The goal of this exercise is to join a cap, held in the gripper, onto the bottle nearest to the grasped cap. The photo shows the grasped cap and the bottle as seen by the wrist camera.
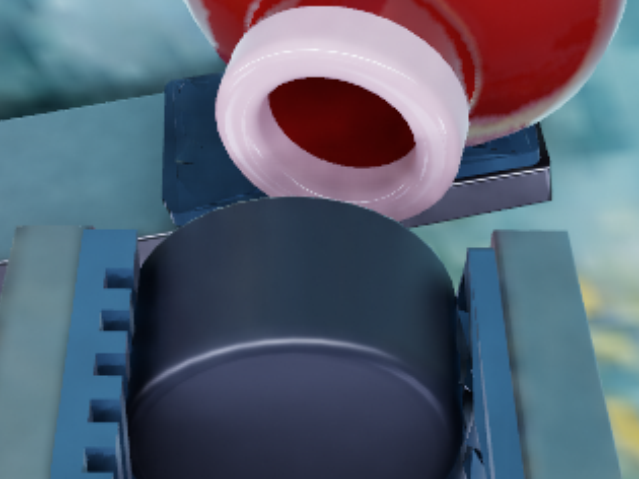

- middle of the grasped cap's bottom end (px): (294, 311)
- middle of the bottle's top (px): (332, 144)
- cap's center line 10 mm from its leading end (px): (293, 410)
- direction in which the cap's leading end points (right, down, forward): [-0.04, -0.68, 0.73]
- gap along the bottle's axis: 17.0 mm
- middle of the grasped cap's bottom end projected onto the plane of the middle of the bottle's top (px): (342, 159)
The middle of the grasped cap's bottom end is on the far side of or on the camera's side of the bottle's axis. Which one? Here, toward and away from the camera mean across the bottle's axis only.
far side
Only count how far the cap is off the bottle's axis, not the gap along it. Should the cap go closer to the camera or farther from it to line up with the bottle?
Closer
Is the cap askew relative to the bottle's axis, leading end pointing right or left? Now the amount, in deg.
left, 13 deg
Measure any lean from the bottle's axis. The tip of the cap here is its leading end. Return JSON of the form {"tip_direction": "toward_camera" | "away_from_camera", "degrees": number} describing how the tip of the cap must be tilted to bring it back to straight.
{"tip_direction": "toward_camera", "degrees": 7}
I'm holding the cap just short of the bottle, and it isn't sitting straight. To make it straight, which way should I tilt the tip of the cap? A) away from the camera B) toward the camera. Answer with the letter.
B
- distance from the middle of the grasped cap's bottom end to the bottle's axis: 1.9 mm
